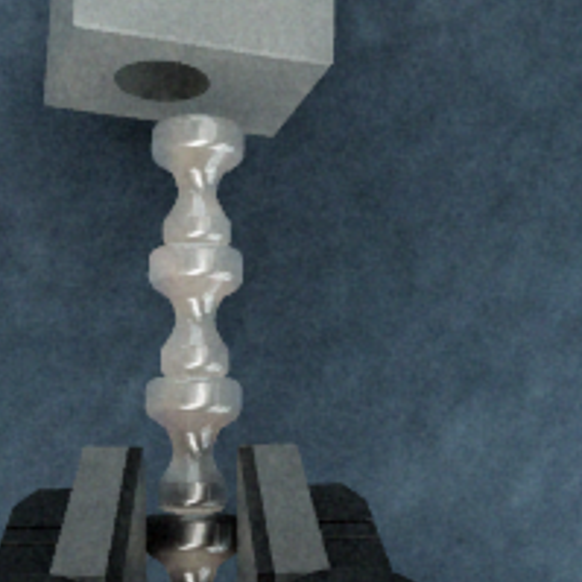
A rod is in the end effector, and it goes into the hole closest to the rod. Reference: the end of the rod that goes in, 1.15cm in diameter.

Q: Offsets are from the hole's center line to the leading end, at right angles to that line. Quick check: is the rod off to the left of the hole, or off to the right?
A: It's off to the right.
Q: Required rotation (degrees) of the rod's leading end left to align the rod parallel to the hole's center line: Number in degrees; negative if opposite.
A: -1
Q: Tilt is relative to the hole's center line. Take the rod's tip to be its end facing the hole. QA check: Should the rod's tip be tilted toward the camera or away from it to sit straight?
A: The tip should be tilted 5° away from the camera.
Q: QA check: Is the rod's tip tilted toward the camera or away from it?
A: The tip is tilted 5° toward the camera.
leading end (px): (198, 127)
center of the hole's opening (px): (162, 81)
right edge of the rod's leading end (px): (244, 128)
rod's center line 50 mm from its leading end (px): (193, 531)
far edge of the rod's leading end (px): (196, 140)
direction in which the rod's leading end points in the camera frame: [0.00, -0.98, 0.20]
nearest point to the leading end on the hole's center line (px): (159, 127)
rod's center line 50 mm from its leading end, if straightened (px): (183, 528)
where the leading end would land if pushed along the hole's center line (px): (199, 80)
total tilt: 5°
